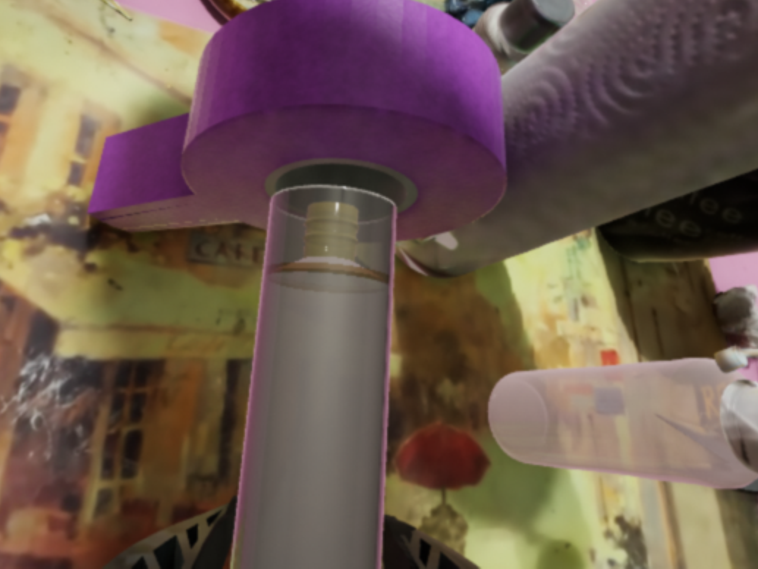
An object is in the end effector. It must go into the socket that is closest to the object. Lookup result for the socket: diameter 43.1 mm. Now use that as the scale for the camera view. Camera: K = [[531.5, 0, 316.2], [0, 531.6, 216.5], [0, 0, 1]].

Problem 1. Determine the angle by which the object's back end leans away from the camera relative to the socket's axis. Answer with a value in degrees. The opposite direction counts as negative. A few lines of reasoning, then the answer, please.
If it were straight, the object would be seen about 68° from end-on
It's seen about 73° from end-on
Its back end leans 73 - 68 = 5° further from the camera, so its leading end points nearer to the camera
Answer: 5

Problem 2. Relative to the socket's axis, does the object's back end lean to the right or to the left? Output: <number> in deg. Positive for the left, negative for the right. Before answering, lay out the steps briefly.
Leading end at (333, 206)
50 mm back along its center line: (321, 360)
If it were straight, that would be at (322, 359)
The difference has a component of 1.0 px to the left
At about 3.27 px/mm, that's 1.0 / 3.27 = 0.3 mm
Its back end leans asin(0.3 / 50) = 0° that way
Answer: 0

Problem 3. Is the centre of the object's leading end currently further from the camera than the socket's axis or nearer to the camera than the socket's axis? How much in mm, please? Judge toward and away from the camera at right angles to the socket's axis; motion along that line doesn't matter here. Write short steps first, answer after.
Leading end at (333, 206), socket at (340, 193)
Gap along the axis ≈ 2.7 mm
Pushed straight in, it lands at (333, 199)
Its miss has a component of 6.1 px further from the camera
Scale that way ≈ 1.19 px/mm
Offset = 6.1 / 1.19 = 5.1 mm
Answer: 5.1 mm further

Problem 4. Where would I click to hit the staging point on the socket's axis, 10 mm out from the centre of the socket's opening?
(338, 221)

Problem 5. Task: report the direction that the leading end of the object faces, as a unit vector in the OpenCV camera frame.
[0.08, -0.96, 0.27]

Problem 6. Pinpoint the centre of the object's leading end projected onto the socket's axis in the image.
(339, 200)
